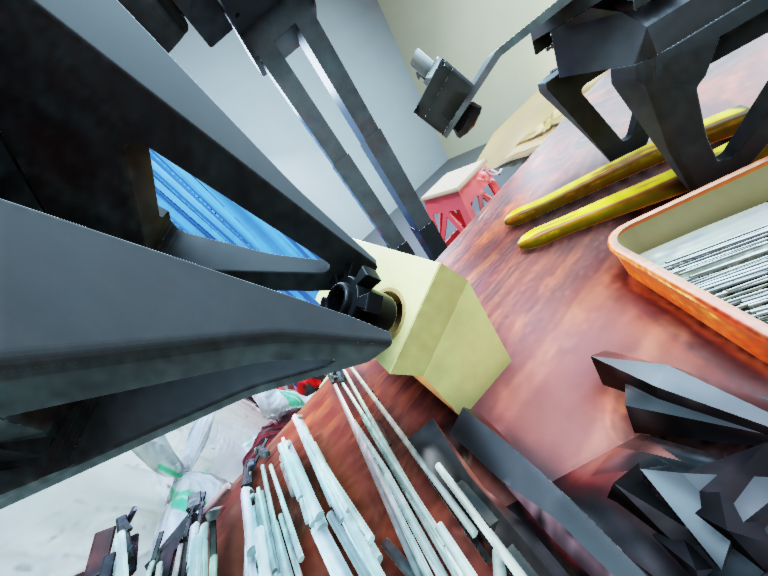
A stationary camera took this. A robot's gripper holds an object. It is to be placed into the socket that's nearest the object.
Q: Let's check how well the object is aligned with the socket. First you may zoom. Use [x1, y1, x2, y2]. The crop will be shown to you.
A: [310, 260, 430, 380]
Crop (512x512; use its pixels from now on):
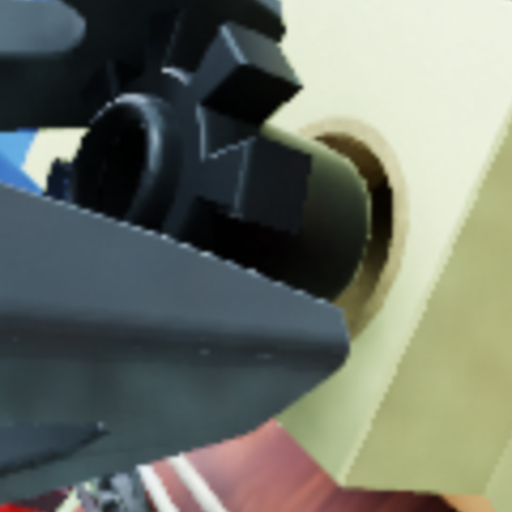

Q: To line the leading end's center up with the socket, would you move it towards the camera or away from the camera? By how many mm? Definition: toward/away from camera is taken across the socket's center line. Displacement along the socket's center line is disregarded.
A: 3 mm away

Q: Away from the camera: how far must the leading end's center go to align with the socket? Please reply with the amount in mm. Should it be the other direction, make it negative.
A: 3

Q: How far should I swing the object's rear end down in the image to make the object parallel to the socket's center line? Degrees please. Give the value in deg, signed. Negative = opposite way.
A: 0
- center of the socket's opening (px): (314, 234)
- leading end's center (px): (315, 234)
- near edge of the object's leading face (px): (374, 252)
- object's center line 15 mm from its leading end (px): (164, 191)
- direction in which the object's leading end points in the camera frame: [0.72, 0.28, 0.63]
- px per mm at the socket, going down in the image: 11.8
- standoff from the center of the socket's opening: 3 mm
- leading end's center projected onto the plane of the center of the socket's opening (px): (338, 241)
